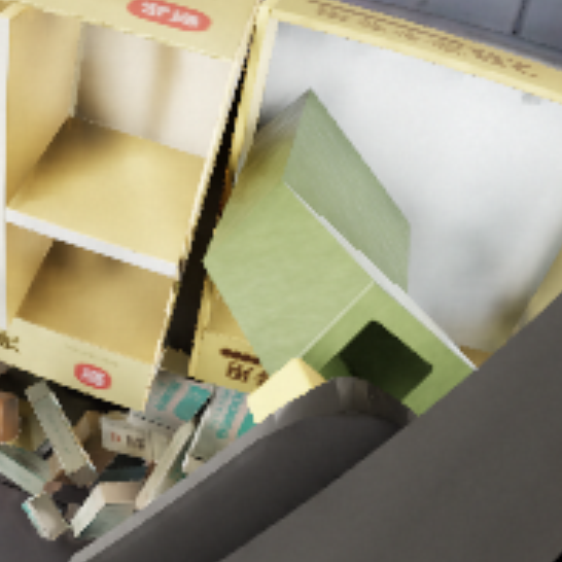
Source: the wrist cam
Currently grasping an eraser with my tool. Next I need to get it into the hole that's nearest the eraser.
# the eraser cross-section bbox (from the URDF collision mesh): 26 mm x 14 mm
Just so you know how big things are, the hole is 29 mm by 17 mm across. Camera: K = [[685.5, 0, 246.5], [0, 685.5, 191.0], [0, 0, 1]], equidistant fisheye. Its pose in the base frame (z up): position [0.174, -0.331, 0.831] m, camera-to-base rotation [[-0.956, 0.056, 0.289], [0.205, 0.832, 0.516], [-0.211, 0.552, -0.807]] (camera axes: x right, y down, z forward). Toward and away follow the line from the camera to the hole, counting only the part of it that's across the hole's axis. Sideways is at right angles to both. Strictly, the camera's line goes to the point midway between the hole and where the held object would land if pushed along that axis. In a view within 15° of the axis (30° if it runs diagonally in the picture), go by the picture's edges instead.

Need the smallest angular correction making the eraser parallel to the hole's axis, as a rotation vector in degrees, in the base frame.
[-5, -5, -3]
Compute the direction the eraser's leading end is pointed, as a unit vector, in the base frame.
[0.47, 0.10, -0.88]
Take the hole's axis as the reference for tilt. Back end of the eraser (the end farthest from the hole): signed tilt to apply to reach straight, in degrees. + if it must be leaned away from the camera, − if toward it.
7°
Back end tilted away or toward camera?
toward
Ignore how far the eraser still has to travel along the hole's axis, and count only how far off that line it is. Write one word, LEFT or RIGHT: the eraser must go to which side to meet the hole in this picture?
RIGHT
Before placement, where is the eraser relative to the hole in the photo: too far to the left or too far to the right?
It's too far to the left.
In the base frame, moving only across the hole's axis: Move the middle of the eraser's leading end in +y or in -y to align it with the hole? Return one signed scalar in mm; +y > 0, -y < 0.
3.6
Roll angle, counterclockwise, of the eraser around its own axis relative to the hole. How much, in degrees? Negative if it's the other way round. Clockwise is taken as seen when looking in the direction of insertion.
-4
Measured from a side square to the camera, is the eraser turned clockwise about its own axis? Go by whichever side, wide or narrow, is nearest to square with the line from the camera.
no
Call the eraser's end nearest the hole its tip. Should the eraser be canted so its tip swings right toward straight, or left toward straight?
Left
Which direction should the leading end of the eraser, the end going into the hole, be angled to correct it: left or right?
left
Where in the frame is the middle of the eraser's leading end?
(307, 405)
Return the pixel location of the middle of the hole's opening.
(379, 371)
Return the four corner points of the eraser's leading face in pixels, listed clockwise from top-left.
(243, 397), (295, 353), (365, 412), (317, 451)
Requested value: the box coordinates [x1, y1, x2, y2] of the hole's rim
[315, 317, 435, 417]
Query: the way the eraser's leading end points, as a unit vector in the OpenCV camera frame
[-0.25, -0.37, 0.89]
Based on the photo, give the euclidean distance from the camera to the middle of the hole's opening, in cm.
15.5 cm
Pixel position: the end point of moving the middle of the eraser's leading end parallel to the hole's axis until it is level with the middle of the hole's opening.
(301, 396)
